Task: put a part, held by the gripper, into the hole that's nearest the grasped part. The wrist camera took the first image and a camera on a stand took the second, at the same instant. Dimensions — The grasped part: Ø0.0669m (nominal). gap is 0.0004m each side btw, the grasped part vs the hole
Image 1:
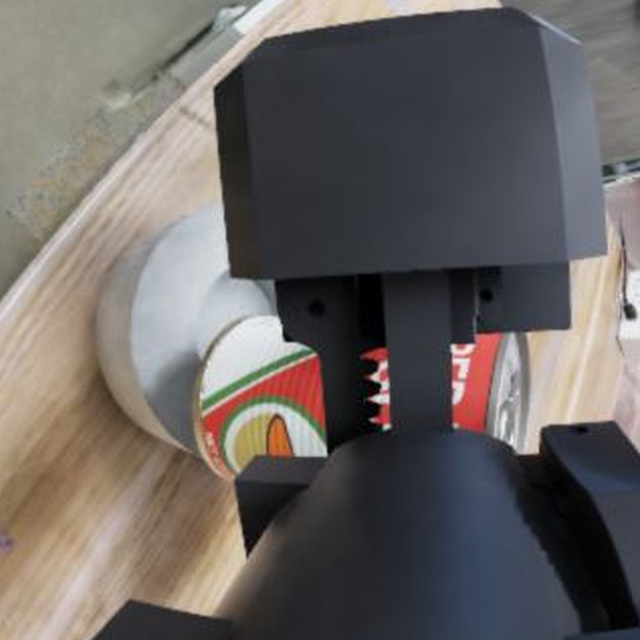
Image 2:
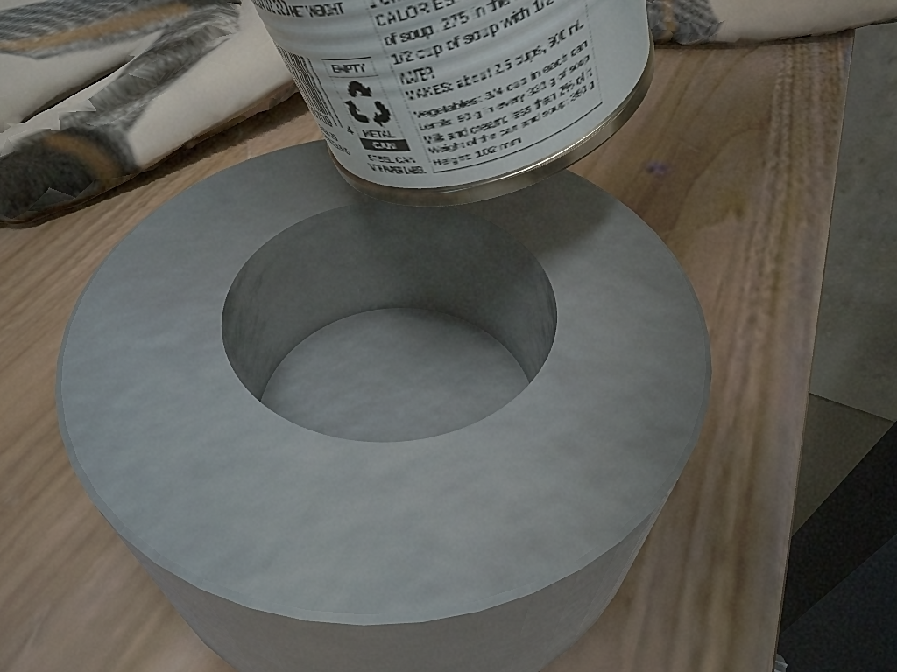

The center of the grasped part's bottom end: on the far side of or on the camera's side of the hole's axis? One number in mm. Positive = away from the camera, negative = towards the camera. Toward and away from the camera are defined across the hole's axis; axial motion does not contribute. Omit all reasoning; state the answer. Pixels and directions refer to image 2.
30.8
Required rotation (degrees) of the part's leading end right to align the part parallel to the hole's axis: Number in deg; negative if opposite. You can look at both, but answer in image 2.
-19
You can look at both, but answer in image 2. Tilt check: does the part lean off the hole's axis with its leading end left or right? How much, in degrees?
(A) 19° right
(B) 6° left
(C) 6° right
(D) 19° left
A
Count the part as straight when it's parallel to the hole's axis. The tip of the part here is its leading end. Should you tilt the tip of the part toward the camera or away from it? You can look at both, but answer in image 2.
toward
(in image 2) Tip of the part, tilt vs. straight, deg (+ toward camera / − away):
-2°
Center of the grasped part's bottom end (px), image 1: (251, 399)
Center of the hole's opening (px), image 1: (261, 332)
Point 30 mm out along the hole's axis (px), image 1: (301, 332)
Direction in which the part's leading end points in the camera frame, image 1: [-0.83, -0.01, 0.56]
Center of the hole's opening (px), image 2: (391, 301)
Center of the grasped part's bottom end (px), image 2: (484, 94)
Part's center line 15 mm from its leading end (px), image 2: (462, 25)
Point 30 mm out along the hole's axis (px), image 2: (383, 179)
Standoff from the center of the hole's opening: 29.0 mm
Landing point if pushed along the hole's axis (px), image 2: (476, 209)
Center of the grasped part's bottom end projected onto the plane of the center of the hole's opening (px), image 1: (216, 391)
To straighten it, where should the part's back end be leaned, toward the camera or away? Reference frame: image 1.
It should be leaned toward the camera.
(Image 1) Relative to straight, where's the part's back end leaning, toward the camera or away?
It's leaning away from the camera.
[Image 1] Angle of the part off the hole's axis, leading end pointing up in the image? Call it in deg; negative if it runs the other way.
0
